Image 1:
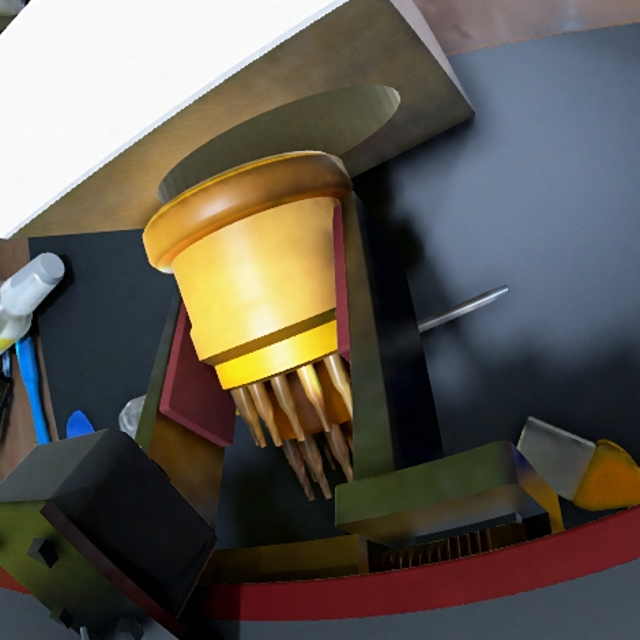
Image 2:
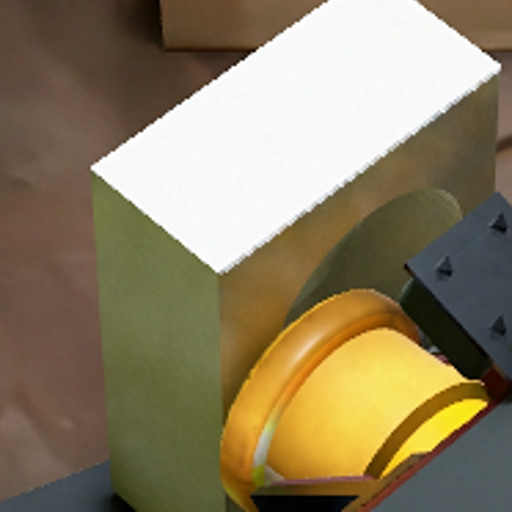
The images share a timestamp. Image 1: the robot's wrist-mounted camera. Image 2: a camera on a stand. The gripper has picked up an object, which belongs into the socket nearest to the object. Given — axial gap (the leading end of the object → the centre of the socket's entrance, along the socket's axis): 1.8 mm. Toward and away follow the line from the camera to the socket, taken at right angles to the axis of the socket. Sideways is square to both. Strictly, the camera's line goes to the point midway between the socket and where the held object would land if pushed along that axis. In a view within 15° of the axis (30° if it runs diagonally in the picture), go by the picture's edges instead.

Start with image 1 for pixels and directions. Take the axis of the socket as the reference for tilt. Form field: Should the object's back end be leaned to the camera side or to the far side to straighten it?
The back end should be leaned 4° to the far side.
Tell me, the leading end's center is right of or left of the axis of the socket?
Left
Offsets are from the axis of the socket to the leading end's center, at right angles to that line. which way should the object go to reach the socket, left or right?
right
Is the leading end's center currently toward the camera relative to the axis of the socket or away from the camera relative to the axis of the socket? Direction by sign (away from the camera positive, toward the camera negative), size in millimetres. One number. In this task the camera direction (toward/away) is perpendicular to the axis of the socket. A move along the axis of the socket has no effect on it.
21.7
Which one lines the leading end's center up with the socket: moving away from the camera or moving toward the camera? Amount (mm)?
Toward, 21.7 mm
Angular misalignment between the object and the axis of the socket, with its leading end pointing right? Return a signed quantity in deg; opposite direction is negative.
0
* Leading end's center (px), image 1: x=242, y=199
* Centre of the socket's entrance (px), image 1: x=281, y=153
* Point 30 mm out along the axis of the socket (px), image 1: x=333, y=277
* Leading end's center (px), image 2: x=304, y=394
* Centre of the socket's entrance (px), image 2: x=369, y=298
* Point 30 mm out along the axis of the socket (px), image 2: x=464, y=375
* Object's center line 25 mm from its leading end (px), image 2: x=385, y=453
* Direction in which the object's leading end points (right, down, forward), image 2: [-0.73, -0.47, 0.49]
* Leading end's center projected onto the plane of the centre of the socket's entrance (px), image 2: x=299, y=389
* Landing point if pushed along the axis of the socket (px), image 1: x=239, y=193
